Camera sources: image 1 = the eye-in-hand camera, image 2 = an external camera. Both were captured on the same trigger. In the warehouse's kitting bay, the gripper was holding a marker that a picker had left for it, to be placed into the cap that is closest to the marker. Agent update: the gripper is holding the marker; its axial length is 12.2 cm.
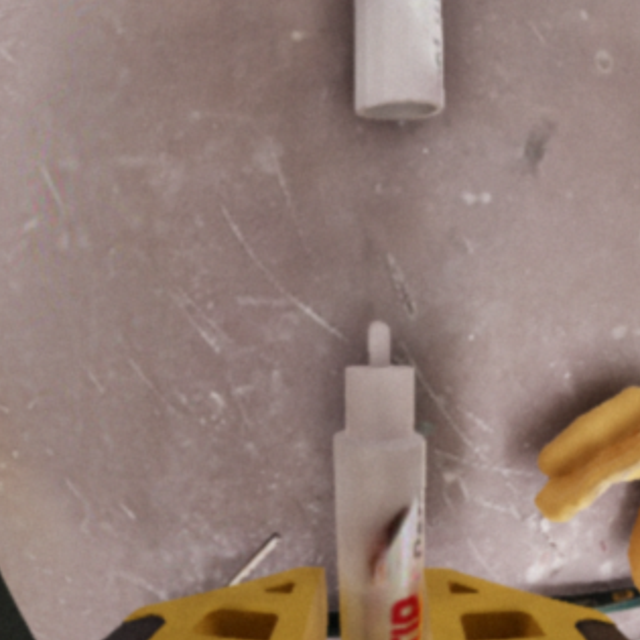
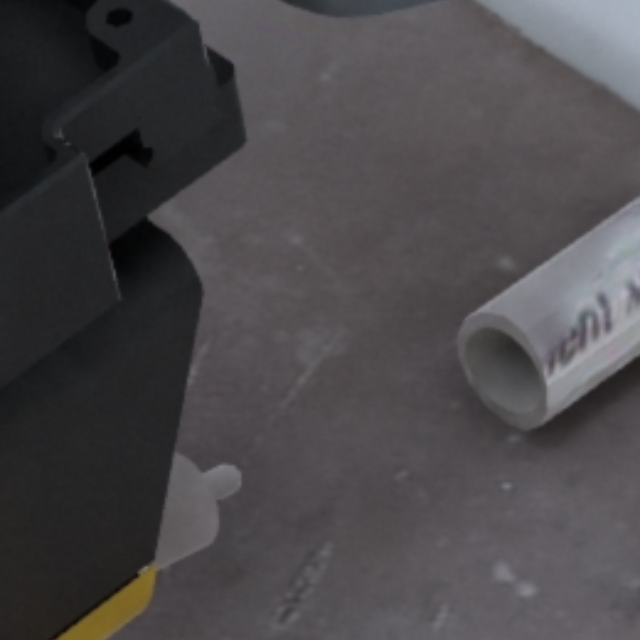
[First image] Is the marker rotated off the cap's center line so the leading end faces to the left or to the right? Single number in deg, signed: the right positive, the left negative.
-1
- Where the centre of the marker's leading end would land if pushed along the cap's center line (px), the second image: (477, 307)
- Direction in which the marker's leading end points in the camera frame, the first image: [-0.01, -1.00, -0.03]
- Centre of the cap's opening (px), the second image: (503, 369)
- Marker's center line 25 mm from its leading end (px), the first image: (379, 472)
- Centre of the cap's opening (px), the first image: (399, 110)
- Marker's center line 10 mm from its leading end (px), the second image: (167, 507)
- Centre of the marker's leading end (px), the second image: (237, 473)
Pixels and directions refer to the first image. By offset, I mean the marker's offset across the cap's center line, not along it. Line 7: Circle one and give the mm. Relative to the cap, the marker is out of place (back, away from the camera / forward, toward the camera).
Forward, toward the camera, 7.3 mm
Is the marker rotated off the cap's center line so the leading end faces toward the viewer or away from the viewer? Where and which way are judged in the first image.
Away
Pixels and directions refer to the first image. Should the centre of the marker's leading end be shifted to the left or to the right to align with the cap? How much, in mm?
Right, 3.3 mm
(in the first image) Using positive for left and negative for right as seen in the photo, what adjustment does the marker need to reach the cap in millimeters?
-3.3 mm
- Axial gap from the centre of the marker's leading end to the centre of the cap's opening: 35.3 mm
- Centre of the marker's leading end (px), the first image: (378, 320)
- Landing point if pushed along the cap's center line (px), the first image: (379, 100)
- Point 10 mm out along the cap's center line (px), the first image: (399, 166)
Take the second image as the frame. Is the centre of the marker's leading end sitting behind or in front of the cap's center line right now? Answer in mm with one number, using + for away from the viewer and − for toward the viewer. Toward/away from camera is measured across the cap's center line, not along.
-3.4
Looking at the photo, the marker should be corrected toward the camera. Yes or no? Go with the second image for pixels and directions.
No
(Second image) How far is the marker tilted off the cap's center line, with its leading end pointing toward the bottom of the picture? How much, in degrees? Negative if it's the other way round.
8
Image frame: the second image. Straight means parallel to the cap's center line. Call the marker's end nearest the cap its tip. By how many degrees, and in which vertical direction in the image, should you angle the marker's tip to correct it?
8° up
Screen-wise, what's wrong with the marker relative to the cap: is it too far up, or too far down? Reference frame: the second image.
It's too far up on the screen.
